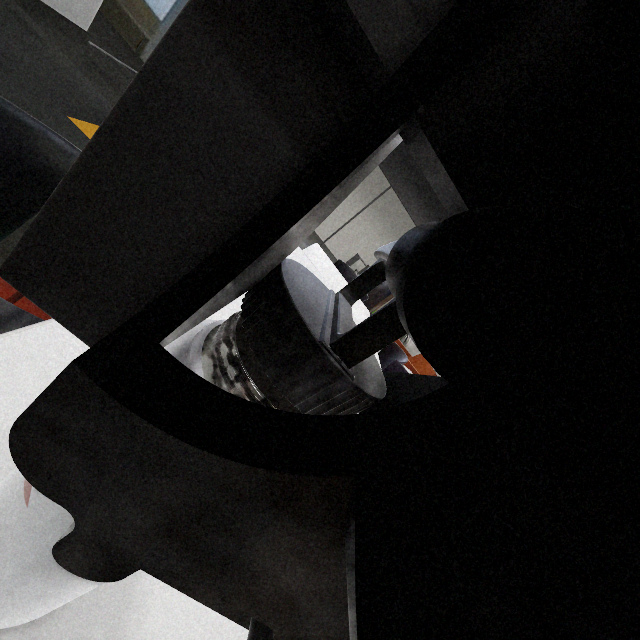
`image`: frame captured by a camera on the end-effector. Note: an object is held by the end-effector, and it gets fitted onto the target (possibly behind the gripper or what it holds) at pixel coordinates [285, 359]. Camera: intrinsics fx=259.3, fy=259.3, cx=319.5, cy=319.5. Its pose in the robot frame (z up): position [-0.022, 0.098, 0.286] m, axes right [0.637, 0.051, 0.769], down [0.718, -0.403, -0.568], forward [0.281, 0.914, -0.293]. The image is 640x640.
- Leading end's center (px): (300, 350)
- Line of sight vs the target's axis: 62 deg
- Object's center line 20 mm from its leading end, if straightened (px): (335, 325)
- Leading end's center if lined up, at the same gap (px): (297, 351)
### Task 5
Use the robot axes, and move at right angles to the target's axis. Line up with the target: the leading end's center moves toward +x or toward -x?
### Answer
-x
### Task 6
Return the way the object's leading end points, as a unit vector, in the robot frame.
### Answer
[0.00, -0.02, -1.00]
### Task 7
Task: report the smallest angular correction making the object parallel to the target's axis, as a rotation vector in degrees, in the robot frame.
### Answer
[1, 0, 0]
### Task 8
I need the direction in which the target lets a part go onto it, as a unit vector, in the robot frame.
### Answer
[0.00, 0.00, -1.00]
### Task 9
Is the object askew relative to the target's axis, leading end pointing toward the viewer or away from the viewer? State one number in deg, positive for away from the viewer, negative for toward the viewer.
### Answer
-1
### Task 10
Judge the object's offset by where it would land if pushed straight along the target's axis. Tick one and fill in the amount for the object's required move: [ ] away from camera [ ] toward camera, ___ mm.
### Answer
Toward camera, 3 mm
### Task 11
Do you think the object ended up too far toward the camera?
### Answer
No
